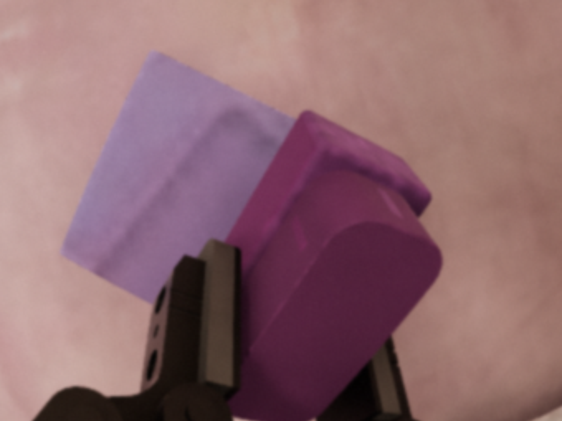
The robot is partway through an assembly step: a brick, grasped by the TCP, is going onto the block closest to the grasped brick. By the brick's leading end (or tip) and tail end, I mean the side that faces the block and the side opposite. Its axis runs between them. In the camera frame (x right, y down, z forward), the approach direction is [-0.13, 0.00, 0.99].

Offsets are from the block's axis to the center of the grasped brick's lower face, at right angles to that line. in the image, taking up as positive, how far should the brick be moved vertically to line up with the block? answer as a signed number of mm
+6.5 mm
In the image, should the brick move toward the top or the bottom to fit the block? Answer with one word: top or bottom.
top
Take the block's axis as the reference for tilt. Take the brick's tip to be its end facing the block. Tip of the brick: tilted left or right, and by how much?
Left by 5°
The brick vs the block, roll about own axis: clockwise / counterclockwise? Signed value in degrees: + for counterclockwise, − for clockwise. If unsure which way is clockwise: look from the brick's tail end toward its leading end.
-1
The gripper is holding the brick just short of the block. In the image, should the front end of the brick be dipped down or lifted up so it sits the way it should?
down
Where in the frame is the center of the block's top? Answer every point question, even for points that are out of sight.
x=200, y=205
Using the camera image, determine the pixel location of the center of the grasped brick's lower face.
x=291, y=238
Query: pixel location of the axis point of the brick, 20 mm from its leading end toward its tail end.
x=306, y=289
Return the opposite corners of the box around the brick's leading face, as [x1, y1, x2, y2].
[186, 106, 406, 335]
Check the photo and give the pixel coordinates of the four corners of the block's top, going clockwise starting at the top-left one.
x=150, y=46, x=357, y=147, x=257, y=354, x=55, y=258
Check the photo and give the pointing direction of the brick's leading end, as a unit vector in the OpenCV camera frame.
[-0.21, -0.43, 0.88]
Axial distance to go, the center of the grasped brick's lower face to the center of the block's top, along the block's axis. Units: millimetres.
Unclear from nearly end-on: about 9 to 24 mm. A look from the side would help.
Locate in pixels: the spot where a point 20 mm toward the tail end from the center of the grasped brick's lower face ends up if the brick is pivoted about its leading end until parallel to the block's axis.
x=299, y=253
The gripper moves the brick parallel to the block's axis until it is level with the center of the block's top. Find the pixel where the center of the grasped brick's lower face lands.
x=285, y=227
